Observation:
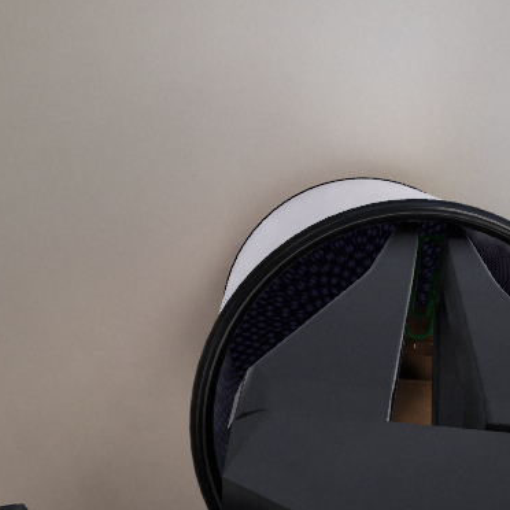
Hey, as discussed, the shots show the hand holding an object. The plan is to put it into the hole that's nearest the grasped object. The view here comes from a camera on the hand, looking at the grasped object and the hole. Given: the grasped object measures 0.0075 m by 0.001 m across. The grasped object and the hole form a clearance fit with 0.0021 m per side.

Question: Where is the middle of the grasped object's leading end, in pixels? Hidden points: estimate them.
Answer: (416, 339)

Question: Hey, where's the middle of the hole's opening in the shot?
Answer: (438, 350)

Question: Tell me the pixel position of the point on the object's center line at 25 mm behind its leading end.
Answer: (428, 242)

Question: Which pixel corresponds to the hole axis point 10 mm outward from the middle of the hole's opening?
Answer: (443, 312)

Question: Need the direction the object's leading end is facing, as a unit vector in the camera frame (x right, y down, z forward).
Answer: [-0.12, 0.91, 0.40]

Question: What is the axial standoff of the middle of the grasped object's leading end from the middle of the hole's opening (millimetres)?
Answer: 2 mm

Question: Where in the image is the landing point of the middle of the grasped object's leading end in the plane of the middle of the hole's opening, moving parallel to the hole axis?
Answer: (415, 347)

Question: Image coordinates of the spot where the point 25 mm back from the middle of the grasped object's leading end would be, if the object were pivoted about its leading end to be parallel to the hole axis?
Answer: (426, 242)

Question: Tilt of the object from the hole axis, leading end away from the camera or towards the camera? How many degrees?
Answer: away, 1°

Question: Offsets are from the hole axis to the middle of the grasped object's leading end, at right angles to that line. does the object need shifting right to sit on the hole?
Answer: yes

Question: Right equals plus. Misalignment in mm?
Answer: -5 mm

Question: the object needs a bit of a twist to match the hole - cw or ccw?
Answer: ccw

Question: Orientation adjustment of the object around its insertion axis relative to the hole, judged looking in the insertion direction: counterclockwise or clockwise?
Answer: counterclockwise

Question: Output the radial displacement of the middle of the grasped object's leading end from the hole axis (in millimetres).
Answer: 5 mm
